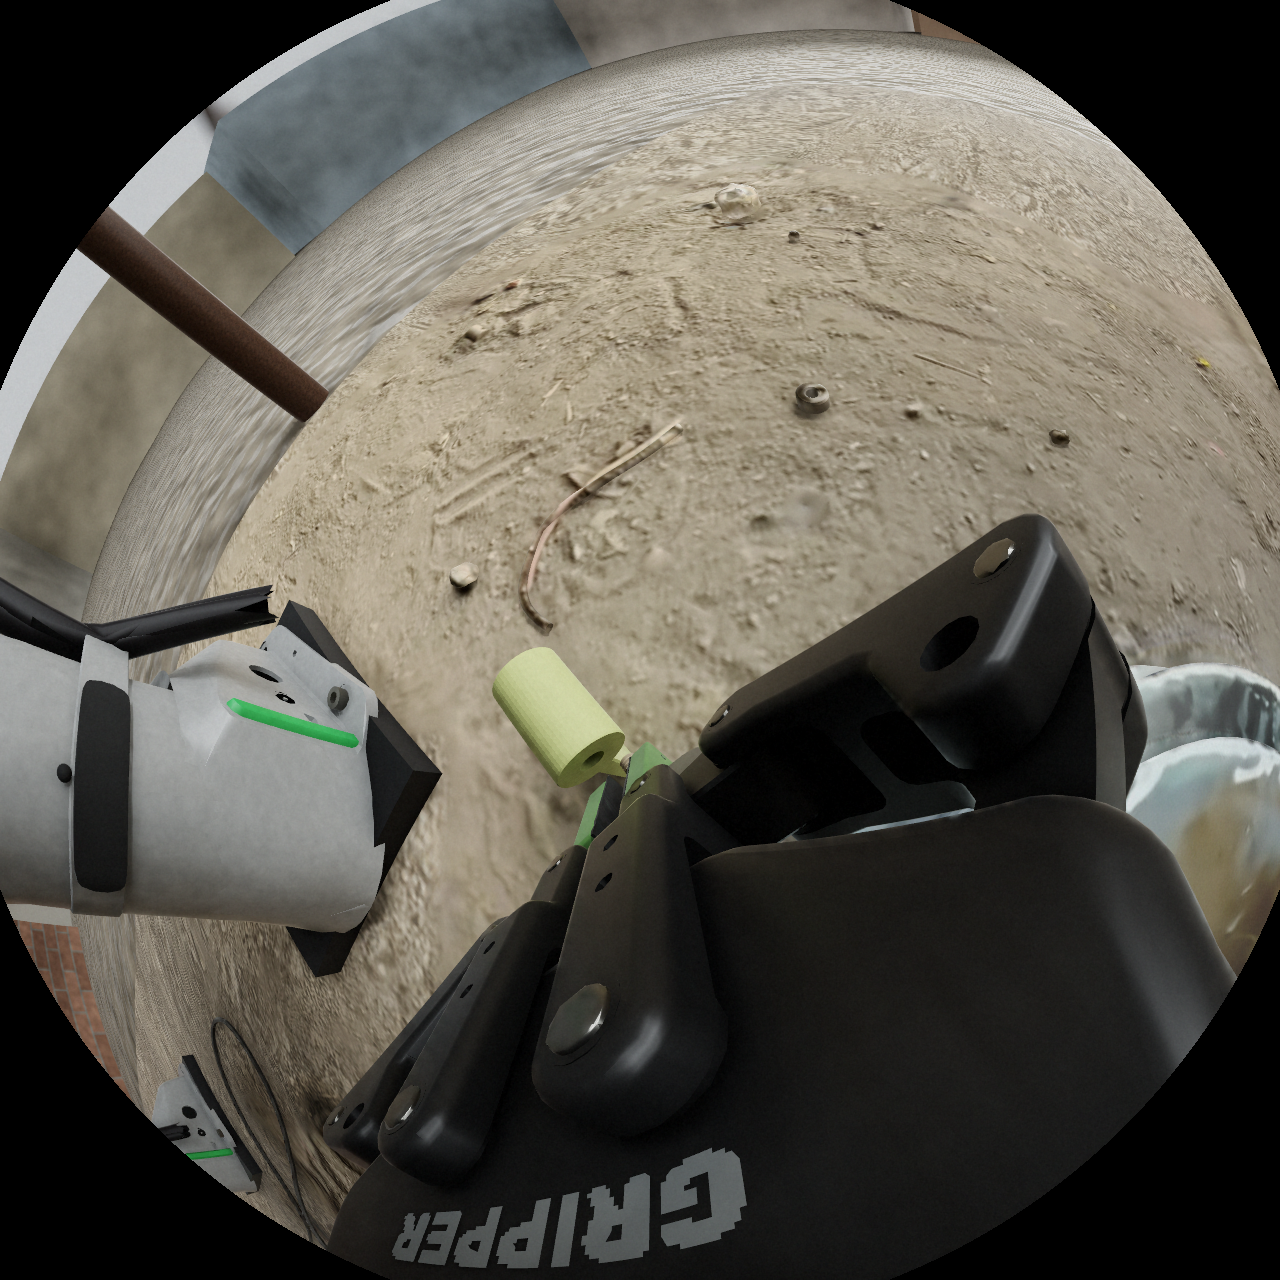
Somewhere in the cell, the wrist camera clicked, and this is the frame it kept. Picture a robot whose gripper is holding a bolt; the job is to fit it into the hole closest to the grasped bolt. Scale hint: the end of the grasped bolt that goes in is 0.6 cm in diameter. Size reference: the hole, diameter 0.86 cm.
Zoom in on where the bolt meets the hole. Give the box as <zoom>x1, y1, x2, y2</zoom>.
<zoom>560, 700, 670, 810</zoom>
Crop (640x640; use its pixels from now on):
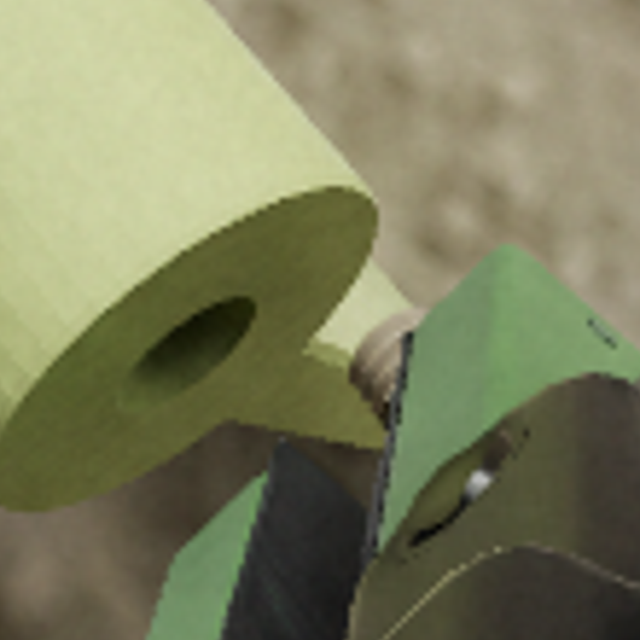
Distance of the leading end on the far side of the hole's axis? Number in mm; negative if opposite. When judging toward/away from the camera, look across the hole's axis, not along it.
2.8
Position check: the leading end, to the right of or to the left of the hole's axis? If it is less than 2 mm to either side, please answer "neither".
Right
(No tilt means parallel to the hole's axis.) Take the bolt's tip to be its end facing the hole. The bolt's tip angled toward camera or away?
away
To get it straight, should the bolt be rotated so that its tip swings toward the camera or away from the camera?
Toward the camera
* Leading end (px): (393, 340)
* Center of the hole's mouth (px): (187, 355)
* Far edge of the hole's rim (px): (206, 375)
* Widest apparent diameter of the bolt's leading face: 120 px
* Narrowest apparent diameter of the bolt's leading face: 56 px
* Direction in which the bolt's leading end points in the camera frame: [-0.54, -0.58, 0.61]
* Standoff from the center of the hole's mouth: 5.4 mm
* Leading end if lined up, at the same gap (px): (253, 435)
